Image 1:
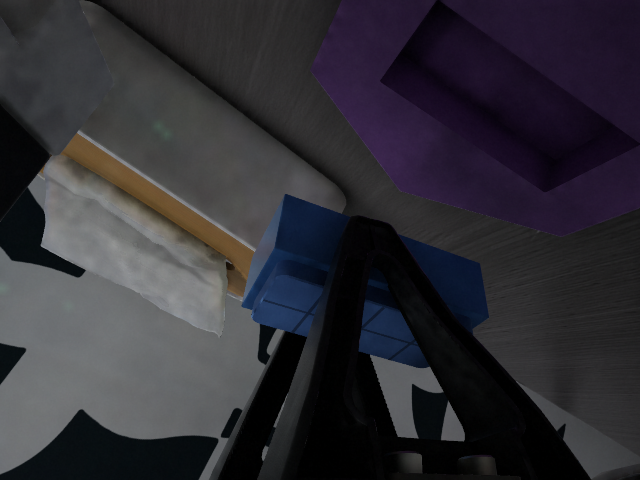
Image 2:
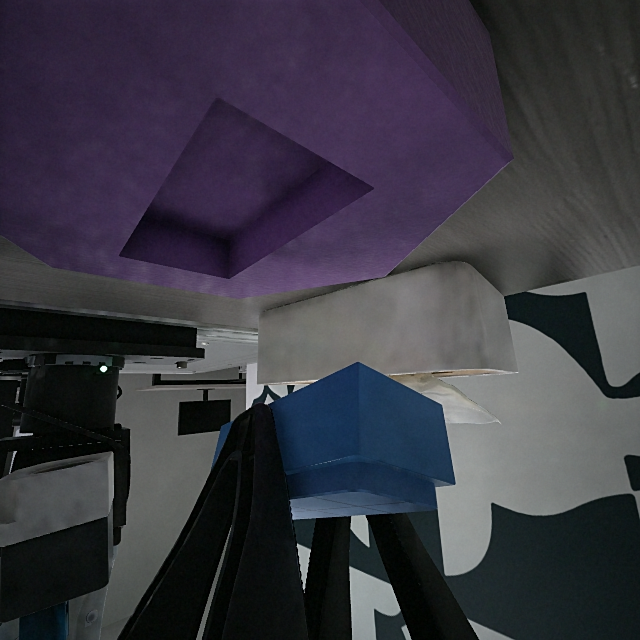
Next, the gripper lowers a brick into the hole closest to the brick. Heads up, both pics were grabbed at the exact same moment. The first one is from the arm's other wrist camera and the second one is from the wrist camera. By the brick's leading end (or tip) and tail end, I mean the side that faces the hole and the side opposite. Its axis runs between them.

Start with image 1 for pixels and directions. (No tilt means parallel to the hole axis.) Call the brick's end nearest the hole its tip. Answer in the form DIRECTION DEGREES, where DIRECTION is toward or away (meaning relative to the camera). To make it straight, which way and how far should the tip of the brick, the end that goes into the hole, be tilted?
toward 15.2
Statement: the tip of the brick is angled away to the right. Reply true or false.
false
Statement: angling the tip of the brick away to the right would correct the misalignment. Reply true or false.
true
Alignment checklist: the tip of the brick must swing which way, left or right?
right
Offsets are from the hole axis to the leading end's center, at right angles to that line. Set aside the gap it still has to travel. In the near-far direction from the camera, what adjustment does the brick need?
Move it nearer the camera.
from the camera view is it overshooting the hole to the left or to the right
to the left
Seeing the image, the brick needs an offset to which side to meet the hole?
The right
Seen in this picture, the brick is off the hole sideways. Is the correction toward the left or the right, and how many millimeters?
Toward the right, 18 mm
